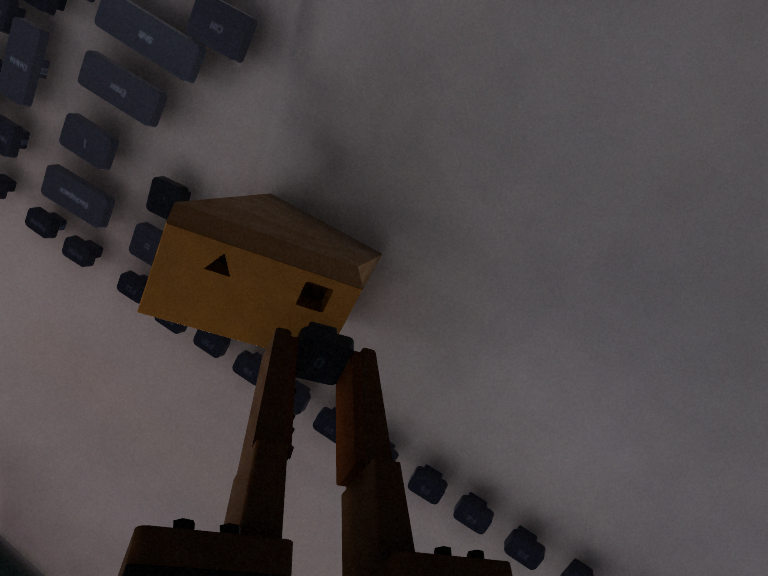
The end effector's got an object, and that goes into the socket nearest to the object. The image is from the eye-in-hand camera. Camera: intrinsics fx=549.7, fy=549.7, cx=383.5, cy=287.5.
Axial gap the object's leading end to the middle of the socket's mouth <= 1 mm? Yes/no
no
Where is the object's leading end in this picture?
(318, 335)
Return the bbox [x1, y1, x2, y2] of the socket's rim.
[295, 280, 334, 313]
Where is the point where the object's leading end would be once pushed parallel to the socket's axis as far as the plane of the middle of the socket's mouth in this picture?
(315, 298)
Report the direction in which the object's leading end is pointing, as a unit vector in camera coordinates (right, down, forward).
[-0.14, -0.58, 0.80]
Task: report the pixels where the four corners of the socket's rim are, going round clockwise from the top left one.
(306, 280), (334, 290), (322, 313), (295, 304)
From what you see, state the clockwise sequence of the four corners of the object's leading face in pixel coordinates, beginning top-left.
(310, 320), (337, 328), (326, 349), (299, 342)
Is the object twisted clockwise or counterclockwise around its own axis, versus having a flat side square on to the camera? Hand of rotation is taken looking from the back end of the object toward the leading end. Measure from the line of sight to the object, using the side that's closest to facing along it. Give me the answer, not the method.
clockwise
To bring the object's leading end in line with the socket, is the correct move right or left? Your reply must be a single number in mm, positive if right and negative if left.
-0.3
